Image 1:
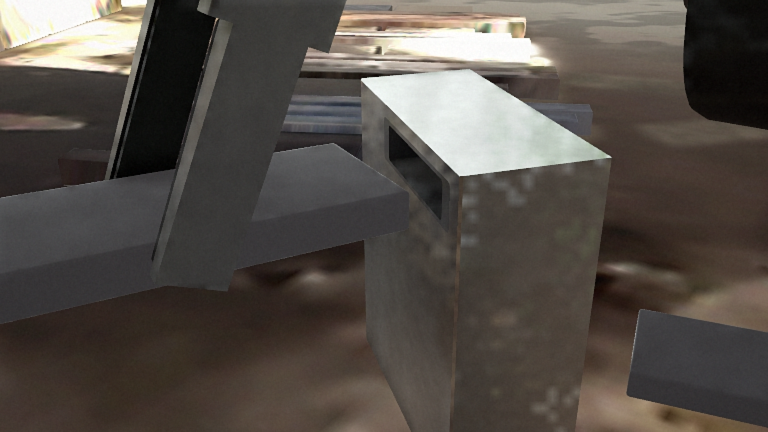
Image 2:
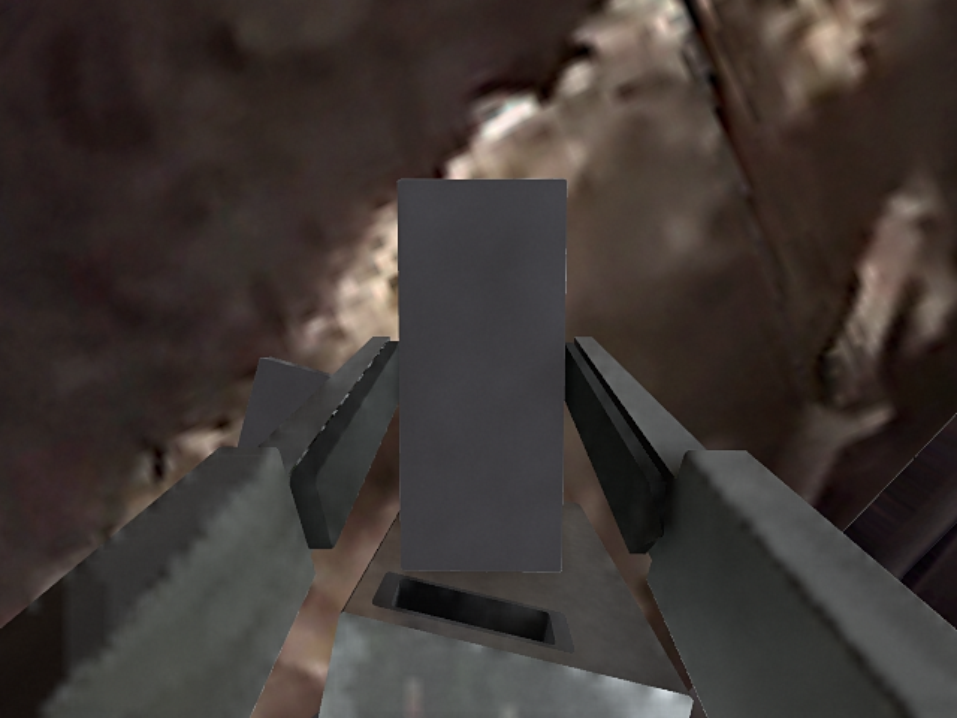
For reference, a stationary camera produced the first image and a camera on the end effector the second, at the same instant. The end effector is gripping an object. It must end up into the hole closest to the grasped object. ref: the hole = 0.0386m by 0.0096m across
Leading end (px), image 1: x=369, y=182
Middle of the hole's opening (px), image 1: x=412, y=169
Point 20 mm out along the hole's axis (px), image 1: x=329, y=179
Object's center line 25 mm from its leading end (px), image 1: x=267, y=202
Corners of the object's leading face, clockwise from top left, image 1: x=334, y=141, x=411, y=191, x=410, y=230, x=335, y=175
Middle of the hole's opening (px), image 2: x=473, y=609
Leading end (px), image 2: x=481, y=561
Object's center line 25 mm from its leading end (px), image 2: x=481, y=460
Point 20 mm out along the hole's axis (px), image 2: x=491, y=529
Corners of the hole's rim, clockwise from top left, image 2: x=401, y=577, x=549, y=612, x=556, y=645, x=389, y=605
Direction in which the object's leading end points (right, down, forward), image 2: [0.00, 1.00, 0.05]
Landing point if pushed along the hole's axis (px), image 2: x=471, y=602
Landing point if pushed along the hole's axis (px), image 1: x=413, y=177
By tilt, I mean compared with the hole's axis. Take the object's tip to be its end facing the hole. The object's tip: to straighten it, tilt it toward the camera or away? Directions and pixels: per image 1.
Toward, by 11°.
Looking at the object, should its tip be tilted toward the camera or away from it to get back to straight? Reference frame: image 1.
toward
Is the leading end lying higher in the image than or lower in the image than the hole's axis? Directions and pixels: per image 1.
Lower
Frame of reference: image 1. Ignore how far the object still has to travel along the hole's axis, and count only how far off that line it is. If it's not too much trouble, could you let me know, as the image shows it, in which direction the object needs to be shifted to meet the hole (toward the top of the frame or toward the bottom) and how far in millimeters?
Toward the top of the frame, 1.9 mm
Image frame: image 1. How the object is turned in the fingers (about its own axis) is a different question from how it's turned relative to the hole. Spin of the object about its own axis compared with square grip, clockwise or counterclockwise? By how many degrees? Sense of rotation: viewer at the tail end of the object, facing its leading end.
0 deg
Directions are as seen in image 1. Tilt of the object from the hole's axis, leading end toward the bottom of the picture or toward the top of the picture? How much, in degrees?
4 deg up
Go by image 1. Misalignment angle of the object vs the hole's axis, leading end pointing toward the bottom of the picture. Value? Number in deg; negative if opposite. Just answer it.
-4
